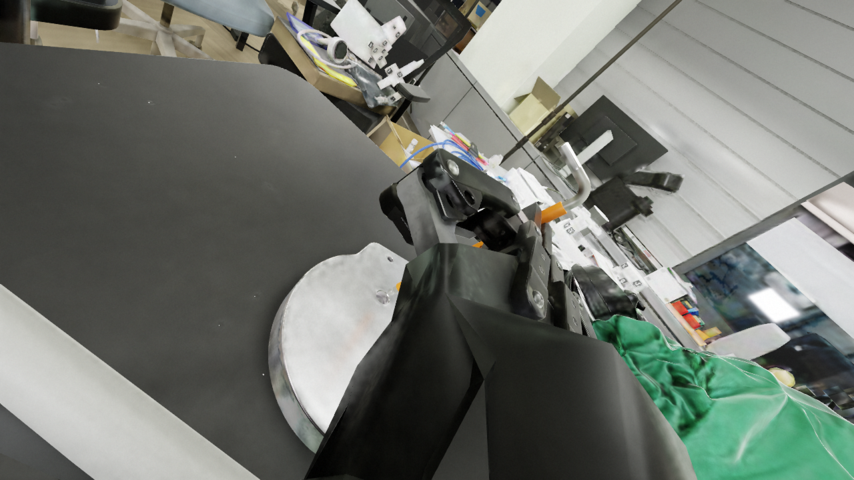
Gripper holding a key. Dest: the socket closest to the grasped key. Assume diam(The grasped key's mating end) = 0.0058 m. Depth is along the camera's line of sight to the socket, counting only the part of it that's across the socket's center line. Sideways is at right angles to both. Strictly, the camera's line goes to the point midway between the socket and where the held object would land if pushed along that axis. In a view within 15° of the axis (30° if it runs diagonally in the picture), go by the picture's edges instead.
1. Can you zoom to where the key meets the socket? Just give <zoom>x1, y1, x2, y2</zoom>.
<zoom>340, 260, 440, 360</zoom>
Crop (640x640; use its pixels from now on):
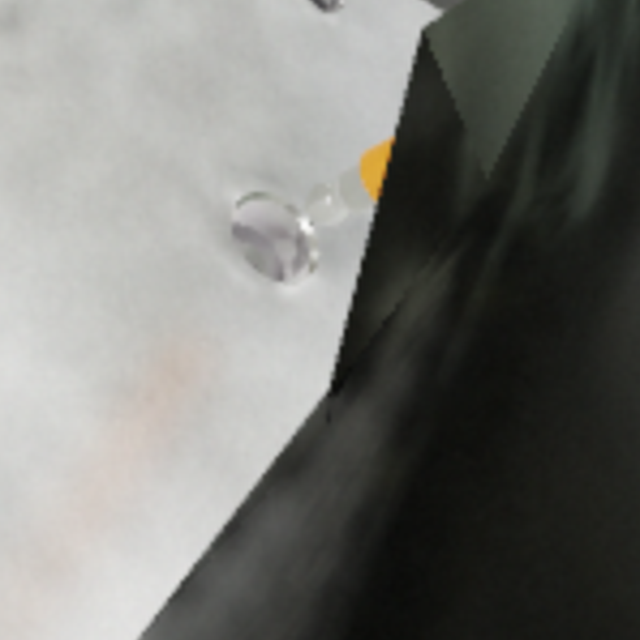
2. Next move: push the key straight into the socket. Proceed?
Not yet. Tilt the key's tail end 12° toward the top of the picture, pivoting on its leading end. Then push it straight in.
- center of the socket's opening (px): (275, 237)
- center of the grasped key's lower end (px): (315, 209)
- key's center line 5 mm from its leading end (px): (344, 195)
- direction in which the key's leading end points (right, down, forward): [-0.75, 0.43, 0.50]
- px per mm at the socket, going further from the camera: 5.5
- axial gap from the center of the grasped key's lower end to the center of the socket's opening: 7.8 mm
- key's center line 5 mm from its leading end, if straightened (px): (339, 188)
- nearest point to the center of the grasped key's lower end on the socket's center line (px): (311, 205)
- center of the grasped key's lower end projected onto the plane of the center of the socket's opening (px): (279, 241)
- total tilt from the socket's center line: 12°
